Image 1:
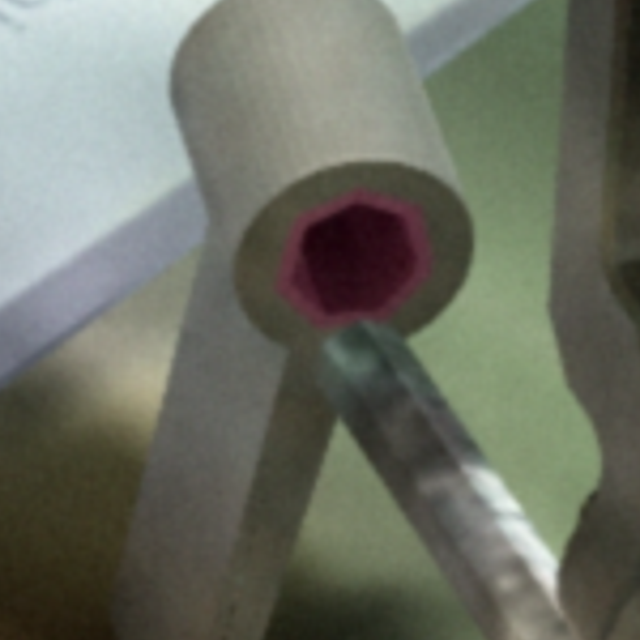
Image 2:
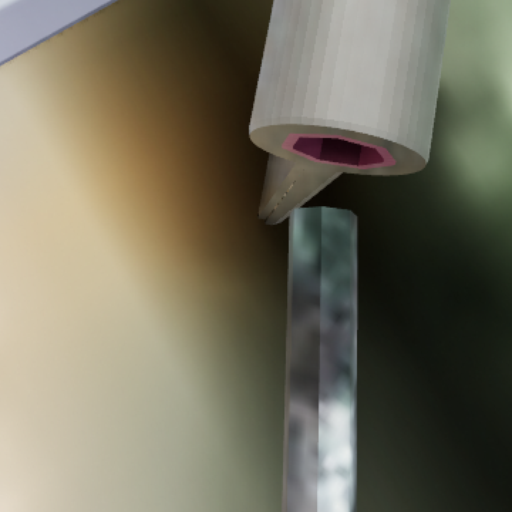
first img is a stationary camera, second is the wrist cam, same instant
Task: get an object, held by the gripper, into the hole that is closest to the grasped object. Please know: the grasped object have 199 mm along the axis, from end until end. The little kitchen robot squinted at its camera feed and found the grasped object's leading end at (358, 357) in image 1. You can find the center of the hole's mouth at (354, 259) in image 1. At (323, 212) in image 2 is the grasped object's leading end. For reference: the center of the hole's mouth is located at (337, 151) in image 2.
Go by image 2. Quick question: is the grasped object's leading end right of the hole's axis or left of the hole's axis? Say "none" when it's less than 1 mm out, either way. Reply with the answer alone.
none
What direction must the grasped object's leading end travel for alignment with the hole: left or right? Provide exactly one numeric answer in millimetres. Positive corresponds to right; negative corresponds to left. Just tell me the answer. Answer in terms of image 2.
0.4
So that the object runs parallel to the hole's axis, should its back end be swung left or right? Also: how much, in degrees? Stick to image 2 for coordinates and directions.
8° left
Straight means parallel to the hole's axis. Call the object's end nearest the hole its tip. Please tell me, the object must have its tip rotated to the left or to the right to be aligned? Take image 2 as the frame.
To the right.
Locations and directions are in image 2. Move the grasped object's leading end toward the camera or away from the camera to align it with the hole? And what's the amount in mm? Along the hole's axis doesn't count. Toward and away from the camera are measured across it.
4.3 mm toward
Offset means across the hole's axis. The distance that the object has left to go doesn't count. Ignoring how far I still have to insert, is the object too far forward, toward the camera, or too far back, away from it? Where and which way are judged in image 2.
It's too far back.
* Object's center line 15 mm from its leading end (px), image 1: (440, 495)
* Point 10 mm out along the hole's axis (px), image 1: (386, 351)
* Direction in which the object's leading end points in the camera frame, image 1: [-0.32, -0.62, 0.72]
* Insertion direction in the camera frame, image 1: [-0.17, -0.64, 0.75]
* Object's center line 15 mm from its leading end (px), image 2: (320, 377)
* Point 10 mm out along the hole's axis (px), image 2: (319, 259)
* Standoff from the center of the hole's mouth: 5.0 mm
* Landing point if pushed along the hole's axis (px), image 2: (332, 161)
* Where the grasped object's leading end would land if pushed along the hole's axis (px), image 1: (342, 312)
